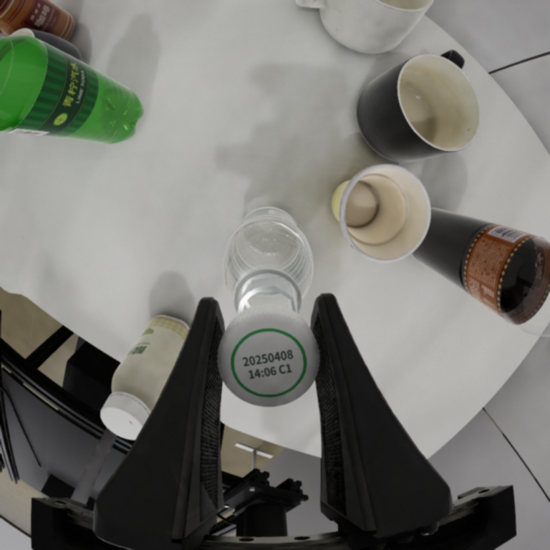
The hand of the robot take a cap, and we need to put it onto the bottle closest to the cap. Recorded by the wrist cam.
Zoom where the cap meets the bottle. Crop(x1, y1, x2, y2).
crop(150, 260, 320, 430)
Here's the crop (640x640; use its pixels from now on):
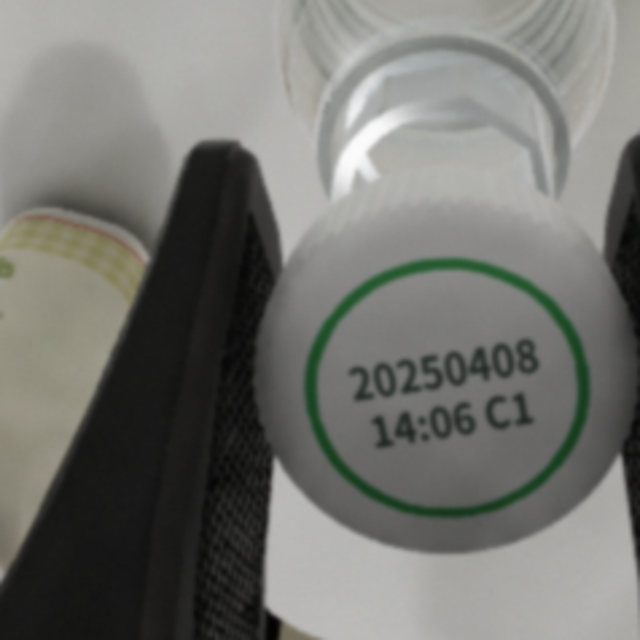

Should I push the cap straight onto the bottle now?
No. Tilt the cap's tail end 14° away from the camera, pivoting on its leading end. Then slide it straight on.
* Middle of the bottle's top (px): (443, 203)
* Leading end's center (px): (445, 333)
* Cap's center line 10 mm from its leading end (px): (446, 374)
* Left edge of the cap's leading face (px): (273, 332)
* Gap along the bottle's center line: 27.0 mm
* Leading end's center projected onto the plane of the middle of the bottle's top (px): (444, 199)
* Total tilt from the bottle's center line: 14°
